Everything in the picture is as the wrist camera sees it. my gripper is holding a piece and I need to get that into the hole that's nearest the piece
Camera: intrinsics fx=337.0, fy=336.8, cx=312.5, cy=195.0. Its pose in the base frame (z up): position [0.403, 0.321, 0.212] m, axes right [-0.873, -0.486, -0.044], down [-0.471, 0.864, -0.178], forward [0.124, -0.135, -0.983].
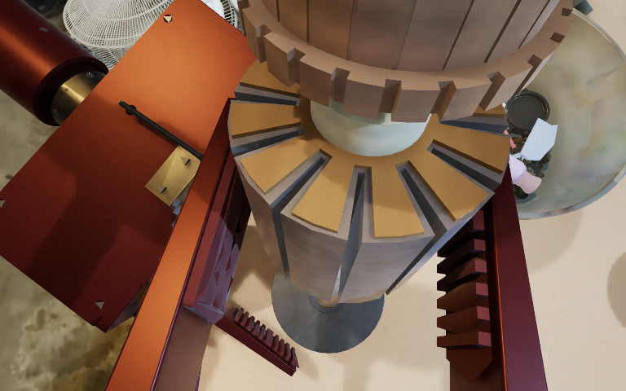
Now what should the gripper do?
Swing the piece's rear end 3 degrees left and 18 degrees down in the image, pivoting on its leading end. Shift the piece 3.1 mm down in the image. Then slide it straight in.

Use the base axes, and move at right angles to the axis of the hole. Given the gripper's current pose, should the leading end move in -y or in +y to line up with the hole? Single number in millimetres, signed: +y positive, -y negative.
2.9

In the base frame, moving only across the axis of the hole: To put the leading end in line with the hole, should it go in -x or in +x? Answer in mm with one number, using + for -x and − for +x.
1.1

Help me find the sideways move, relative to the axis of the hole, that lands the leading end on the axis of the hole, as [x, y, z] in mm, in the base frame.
[-1.1, 2.9, 0.0]

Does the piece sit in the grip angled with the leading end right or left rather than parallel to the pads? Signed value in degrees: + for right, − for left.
0

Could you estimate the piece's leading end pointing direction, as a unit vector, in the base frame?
[-0.11, 0.30, -0.95]

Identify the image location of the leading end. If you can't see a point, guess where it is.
x=328, y=287

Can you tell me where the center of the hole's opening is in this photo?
x=327, y=293

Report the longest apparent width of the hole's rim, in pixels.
29 px

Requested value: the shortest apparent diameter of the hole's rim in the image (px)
28 px

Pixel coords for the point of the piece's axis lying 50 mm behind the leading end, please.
x=336, y=252

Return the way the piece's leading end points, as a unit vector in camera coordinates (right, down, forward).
[-0.01, 0.48, 0.88]

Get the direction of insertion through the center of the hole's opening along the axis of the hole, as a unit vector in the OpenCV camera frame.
[0.04, 0.18, 0.98]

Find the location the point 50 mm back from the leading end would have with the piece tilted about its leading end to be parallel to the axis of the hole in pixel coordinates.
x=328, y=300

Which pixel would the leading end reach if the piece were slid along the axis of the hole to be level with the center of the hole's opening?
x=328, y=286

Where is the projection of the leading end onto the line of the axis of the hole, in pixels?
x=327, y=293
